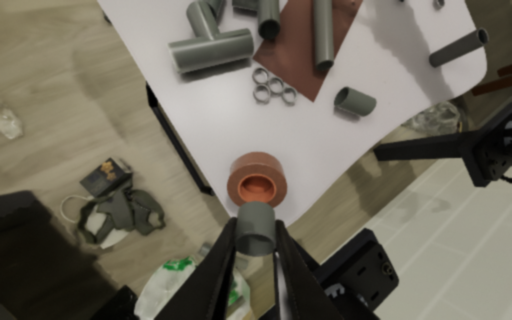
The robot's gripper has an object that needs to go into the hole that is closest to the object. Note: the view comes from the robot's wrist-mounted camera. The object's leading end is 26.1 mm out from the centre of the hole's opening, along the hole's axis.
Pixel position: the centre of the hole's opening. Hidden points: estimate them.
(256, 190)
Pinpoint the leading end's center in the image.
(256, 213)
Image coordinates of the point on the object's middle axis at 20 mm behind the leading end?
(255, 242)
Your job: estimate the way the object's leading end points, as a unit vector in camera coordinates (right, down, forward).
[0.04, -0.53, 0.85]
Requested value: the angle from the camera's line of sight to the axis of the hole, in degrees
38°
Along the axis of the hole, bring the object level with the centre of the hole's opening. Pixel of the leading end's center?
(257, 190)
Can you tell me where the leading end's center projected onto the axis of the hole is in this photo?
(256, 213)
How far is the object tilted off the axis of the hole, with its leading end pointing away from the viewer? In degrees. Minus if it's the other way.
-5
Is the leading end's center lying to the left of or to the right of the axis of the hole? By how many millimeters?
0 mm
